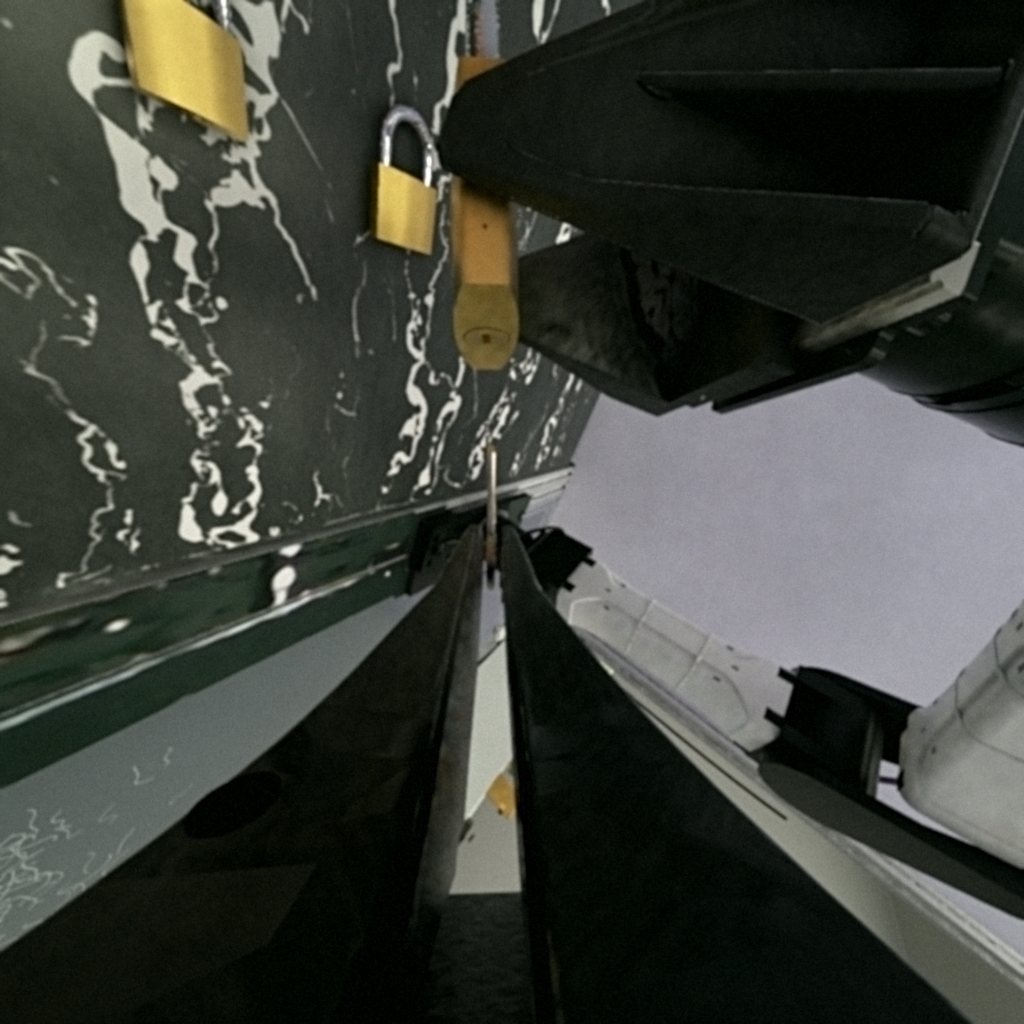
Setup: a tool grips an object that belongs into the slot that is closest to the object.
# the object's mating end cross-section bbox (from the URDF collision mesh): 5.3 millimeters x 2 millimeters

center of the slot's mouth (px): (486, 339)

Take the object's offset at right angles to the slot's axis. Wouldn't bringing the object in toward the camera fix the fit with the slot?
Yes

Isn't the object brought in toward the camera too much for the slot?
No
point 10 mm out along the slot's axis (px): (487, 379)
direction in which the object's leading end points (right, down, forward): [0.01, -0.99, -0.16]

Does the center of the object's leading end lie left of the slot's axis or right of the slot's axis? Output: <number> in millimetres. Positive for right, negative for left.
0.8
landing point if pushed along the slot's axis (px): (489, 349)
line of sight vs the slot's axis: 68°

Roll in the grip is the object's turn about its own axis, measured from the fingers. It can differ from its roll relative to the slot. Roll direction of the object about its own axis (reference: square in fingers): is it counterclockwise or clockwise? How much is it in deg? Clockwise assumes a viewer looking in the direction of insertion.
counterclockwise, 3°

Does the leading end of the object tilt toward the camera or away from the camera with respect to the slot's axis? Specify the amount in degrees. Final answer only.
toward, 5°

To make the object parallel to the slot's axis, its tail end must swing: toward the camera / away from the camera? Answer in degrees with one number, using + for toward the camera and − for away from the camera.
5
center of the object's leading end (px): (490, 445)
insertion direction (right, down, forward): [-0.01, -1.00, -0.08]
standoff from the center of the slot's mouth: 26.1 mm
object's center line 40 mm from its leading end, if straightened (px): (492, 586)

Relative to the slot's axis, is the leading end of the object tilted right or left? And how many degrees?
right, 1°
